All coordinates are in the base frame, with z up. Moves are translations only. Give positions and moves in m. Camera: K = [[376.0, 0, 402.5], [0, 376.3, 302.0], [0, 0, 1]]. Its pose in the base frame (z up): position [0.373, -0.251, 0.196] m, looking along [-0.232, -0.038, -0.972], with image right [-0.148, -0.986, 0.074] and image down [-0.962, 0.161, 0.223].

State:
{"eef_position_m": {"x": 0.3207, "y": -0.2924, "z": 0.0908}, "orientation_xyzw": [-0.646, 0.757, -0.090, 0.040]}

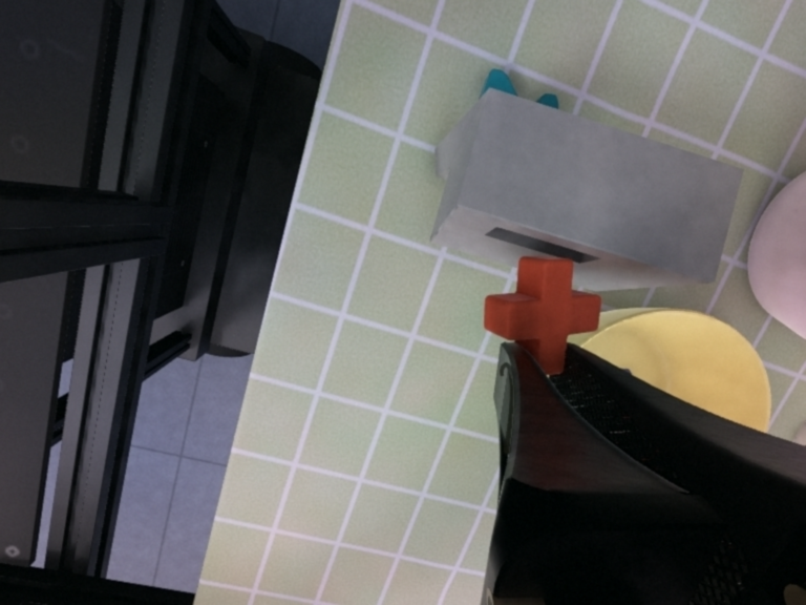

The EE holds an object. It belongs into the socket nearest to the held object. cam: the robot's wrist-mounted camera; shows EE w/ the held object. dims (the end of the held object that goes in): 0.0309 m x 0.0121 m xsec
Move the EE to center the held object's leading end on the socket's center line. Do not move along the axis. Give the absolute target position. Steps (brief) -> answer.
Now at {"x": 0.3207, "y": -0.2924, "z": 0.0908}
Move by {"x": -0.0011, "y": 0.0004, "z": -0.0050}
x: 0.3207 - 0.0011 = 0.3196
y: -0.2924 + 0.0004 = -0.2920
z: 0.0908 - 0.0050 = 0.0858
Final answer: {"x": 0.3196, "y": -0.2920, "z": 0.0858}

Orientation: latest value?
[-0.646, 0.757, -0.090, 0.040]
